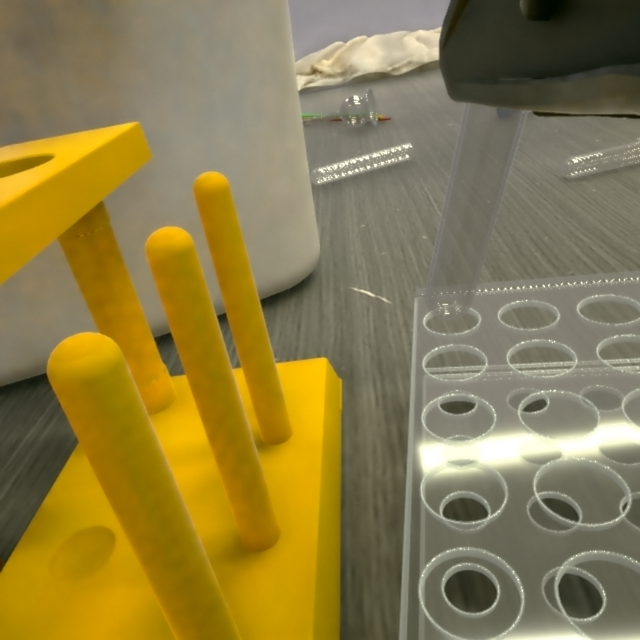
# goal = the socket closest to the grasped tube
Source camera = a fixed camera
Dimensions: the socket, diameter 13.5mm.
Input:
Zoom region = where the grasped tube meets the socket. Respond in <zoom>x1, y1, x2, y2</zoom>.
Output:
<zoom>300, 130, 530, 360</zoom>
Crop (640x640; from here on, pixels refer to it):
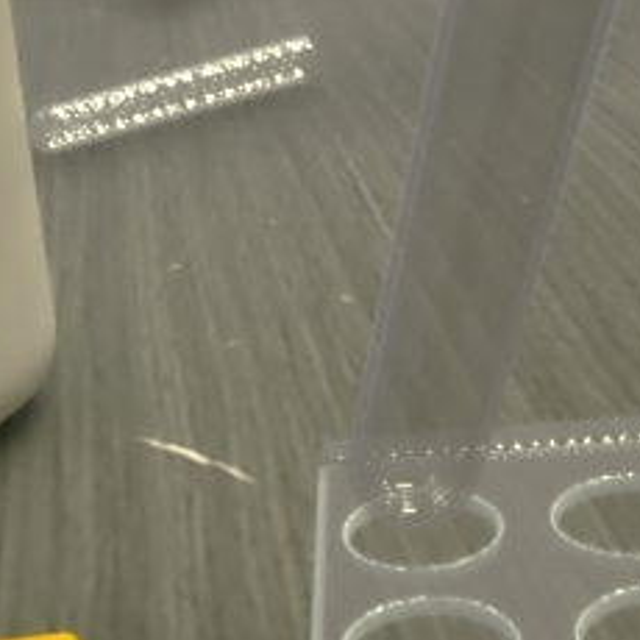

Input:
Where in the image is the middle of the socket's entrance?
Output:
(421, 526)

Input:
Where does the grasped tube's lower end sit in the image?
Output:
(400, 515)

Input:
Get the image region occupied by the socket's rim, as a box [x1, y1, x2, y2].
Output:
[346, 489, 497, 565]

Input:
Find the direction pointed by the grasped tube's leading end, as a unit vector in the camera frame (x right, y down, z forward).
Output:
[-0.05, 0.76, 0.64]

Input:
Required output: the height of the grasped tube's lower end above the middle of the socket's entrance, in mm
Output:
2.8 mm

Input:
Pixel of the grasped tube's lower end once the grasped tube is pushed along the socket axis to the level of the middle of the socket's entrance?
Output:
(402, 542)

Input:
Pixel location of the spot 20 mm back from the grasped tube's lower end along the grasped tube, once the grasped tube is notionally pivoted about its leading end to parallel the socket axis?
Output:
(384, 310)

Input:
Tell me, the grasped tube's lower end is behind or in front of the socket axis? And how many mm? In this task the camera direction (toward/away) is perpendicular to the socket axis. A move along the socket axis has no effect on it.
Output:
in front, 2.5 mm

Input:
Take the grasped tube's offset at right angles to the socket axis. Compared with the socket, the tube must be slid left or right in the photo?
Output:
Right

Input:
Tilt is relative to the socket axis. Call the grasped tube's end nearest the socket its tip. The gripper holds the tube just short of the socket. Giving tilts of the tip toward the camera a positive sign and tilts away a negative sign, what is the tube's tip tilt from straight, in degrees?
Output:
-8.7°

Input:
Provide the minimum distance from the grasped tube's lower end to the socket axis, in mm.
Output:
3.1 mm
